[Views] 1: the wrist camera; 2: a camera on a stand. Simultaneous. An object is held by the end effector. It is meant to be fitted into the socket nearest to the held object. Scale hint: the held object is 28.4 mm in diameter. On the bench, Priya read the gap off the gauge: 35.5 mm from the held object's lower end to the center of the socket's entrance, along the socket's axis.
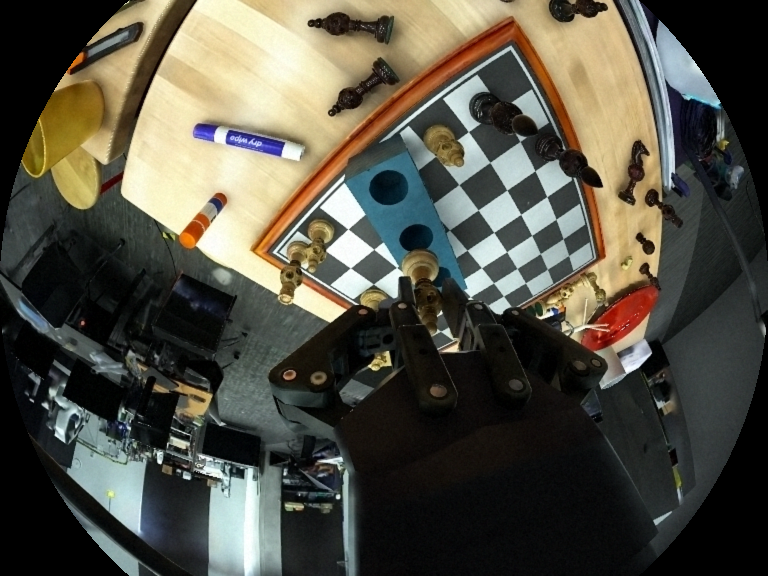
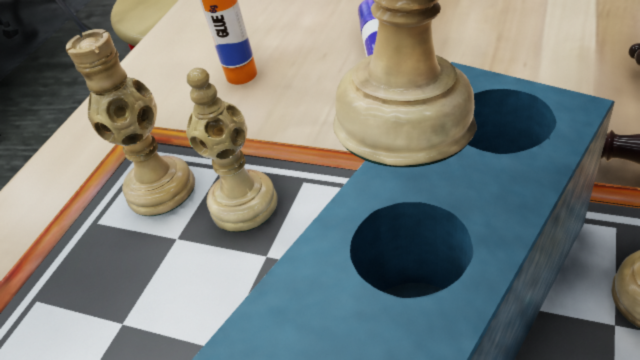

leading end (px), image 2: [403, 126]
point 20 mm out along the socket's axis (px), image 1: [420, 253]
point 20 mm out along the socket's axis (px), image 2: [406, 189]
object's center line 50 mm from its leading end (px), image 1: [428, 310]
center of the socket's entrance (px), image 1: [416, 238]
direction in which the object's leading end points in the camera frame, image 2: [0.07, 0.77, 0.63]
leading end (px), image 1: [420, 264]
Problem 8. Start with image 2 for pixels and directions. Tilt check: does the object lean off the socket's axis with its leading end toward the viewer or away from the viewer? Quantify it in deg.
toward, 6°
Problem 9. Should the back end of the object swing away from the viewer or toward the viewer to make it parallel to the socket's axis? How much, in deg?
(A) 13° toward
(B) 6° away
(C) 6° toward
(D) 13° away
C
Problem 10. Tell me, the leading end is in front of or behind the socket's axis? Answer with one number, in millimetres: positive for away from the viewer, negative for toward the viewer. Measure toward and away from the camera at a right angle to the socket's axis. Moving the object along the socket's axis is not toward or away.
+3.0
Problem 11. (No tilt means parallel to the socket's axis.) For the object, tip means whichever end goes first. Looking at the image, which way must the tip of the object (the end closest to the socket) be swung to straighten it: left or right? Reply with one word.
right
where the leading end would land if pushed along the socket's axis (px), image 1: [413, 236]
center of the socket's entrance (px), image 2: [410, 246]
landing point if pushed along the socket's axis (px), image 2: [411, 236]
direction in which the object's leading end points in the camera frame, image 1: [0.00, -0.63, 0.78]
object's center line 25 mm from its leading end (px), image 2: [406, 9]
